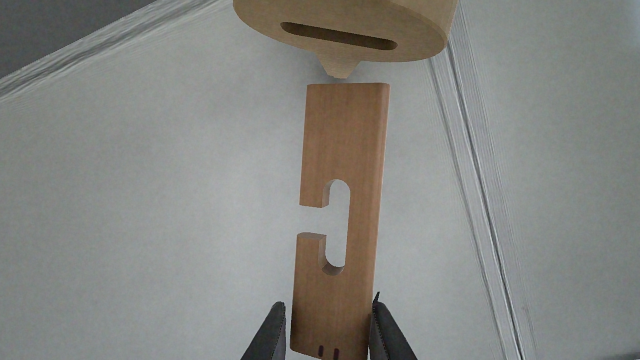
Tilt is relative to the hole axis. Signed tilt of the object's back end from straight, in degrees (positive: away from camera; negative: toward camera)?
-10°
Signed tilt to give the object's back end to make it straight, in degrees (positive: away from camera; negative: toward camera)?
+10°
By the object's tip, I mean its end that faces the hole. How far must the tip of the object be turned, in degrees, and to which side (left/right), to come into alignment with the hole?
6 degrees, right
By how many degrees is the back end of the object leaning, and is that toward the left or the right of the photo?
6°, toward the right.
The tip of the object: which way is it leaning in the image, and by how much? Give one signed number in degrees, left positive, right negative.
6°
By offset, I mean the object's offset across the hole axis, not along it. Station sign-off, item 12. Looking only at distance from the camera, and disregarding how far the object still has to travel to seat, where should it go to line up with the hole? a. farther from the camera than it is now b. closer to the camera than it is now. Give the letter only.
b
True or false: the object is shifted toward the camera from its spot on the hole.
False
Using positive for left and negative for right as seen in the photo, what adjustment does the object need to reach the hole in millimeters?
+5 mm
